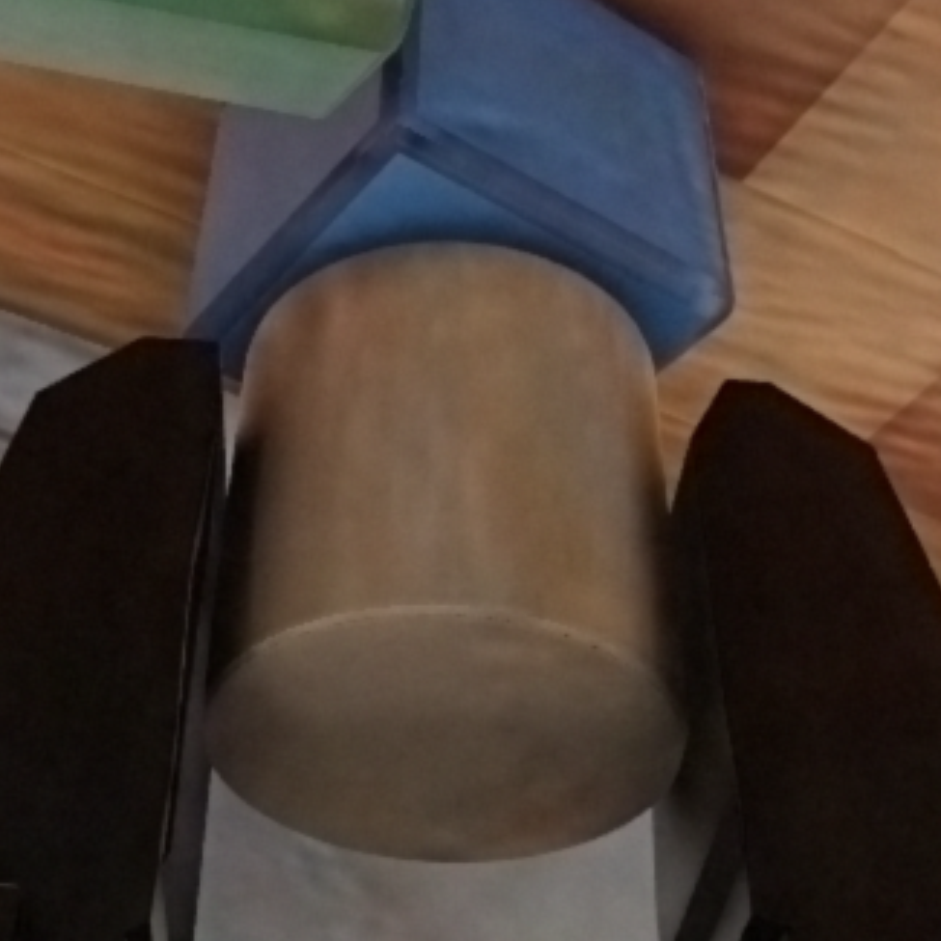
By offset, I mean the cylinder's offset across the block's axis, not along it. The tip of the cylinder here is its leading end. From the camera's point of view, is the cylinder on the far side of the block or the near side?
The far side
